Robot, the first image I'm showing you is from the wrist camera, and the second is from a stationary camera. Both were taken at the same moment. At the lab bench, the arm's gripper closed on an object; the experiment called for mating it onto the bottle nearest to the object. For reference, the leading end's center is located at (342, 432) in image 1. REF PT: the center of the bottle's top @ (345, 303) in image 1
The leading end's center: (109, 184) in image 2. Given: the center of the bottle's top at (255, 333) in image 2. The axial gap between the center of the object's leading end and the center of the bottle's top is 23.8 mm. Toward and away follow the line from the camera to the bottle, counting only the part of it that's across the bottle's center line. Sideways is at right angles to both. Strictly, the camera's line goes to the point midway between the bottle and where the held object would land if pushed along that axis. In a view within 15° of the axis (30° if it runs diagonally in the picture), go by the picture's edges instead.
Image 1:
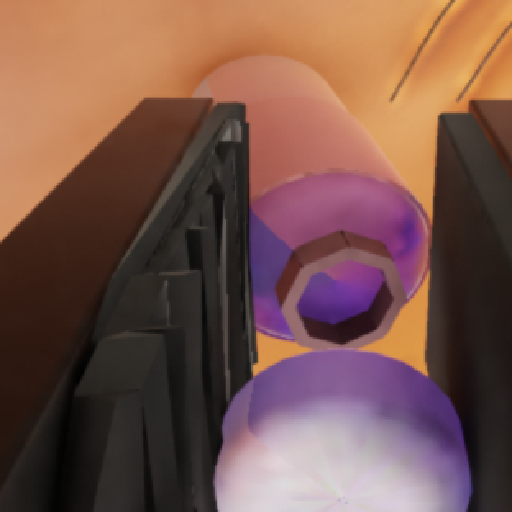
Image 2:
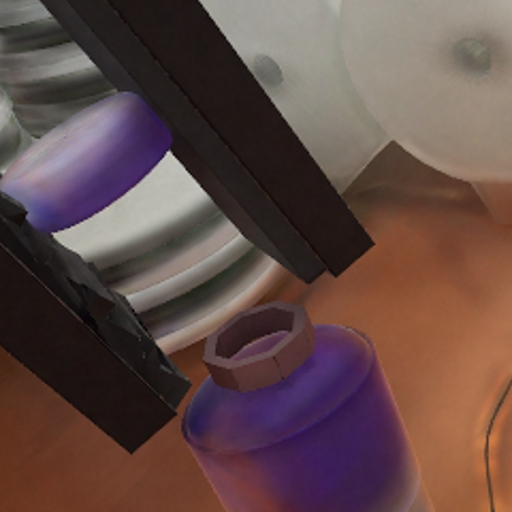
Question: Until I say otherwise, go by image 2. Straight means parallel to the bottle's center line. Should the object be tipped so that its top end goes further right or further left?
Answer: right
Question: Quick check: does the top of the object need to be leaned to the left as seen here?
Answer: No.
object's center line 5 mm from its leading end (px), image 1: (342, 477)
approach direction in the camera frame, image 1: [-0.25, -0.46, 0.85]
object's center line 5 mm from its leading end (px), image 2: (78, 151)
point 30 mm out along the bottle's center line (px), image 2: (153, 122)
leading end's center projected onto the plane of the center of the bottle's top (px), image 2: (193, 344)
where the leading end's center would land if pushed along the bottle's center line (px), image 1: (283, 269)
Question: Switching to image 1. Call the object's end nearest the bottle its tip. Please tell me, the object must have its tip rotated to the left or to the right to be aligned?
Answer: To the left.
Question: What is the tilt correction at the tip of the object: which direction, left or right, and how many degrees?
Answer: Left, 11°
